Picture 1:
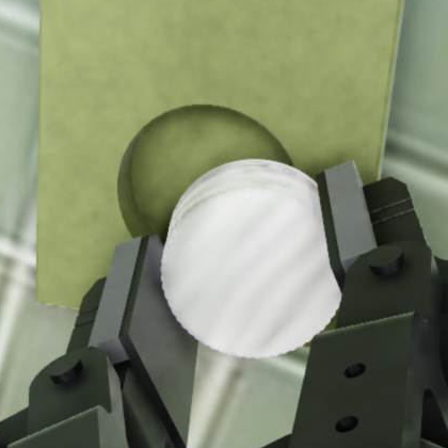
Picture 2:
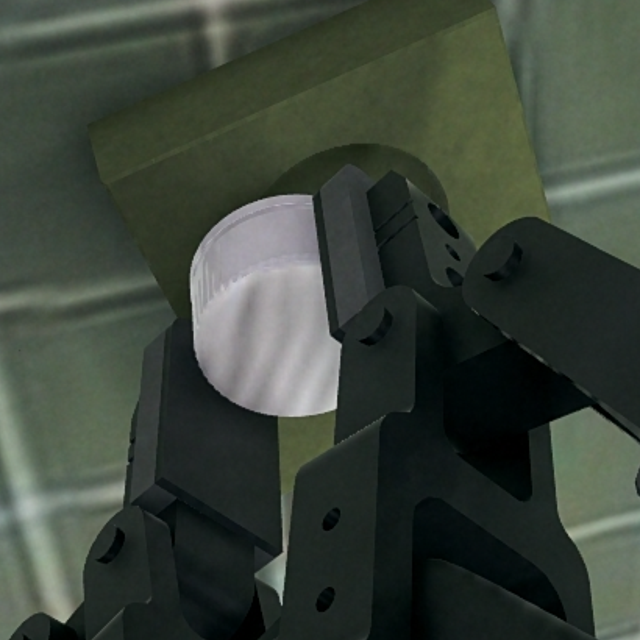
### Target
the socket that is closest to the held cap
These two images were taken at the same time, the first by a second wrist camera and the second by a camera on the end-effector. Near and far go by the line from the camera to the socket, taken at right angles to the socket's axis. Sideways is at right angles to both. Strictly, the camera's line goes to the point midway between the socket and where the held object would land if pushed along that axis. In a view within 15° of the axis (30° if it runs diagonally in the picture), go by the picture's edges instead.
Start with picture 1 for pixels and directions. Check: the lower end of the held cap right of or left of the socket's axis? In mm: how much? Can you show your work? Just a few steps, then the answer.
Leading end at (255, 241), socket at (207, 196)
Gap along the axis ≈ 8.6 mm
Pushed straight in, it lands at (263, 225)
Its miss has a component of 62.9 px right
Scale that way ≈ 5.33 px/mm
Offset = 62.9 / 5.33 = 11.8 mm
Answer: 11.8 mm right
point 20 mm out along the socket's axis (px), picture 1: (182, 233)
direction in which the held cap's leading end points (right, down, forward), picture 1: [0.05, -0.37, 0.93]
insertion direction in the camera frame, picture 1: [0.20, -0.34, 0.92]
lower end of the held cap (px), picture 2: (290, 277)
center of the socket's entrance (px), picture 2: (348, 238)
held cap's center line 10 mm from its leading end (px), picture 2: (297, 317)
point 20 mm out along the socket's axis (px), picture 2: (384, 309)
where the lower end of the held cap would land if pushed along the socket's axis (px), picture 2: (278, 247)
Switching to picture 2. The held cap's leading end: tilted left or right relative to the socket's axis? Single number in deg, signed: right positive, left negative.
+9
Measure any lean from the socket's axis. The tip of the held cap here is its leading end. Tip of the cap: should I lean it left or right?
Left.
